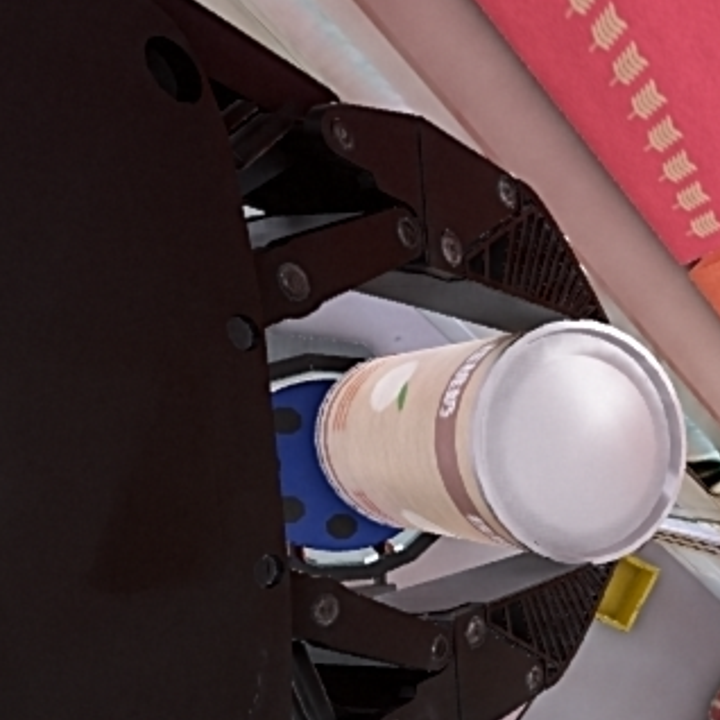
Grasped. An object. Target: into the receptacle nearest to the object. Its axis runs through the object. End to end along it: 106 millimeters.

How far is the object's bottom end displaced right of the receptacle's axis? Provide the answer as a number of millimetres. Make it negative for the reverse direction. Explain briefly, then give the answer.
Leading end at [418, 442], receptacle at [339, 470]
Gap along the axis ≈ 8.7 mm
Pushed straight in, it lands at [414, 442]
Its miss has a component of 76.4 px right
Scale that way ≈ 3.32 px/mm
Offset = 76.4 / 3.32 = 23.0 mm
Answer: 23.0

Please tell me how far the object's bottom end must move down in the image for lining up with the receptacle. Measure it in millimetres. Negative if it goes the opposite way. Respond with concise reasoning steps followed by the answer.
Leading end at [418, 442], receptacle at [339, 470]
Gap along the axis ≈ 8.7 mm
Pushed straight in, it lands at [414, 442]
Its miss has a component of 27.0 px up in the image
Scale that way ≈ 2.86 px/mm
Offset = 27.0 / 2.86 = 9.4 mm
Answer: 9.4

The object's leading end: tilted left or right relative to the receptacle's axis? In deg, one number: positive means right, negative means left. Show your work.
Leading end at [418, 442]
50 mm back along its center line: [487, 443]
If it were straight, that would be at [445, 442]
The difference has a component of 42.9 px right
At about 3.64 px/mm, that's 42.9 / 3.64 = 11.8 mm
Its tail end leans asin(11.8 / 50) = 14° that way, so its leading end points left
Answer: -14

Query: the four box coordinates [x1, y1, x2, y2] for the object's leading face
[316, 353, 502, 528]
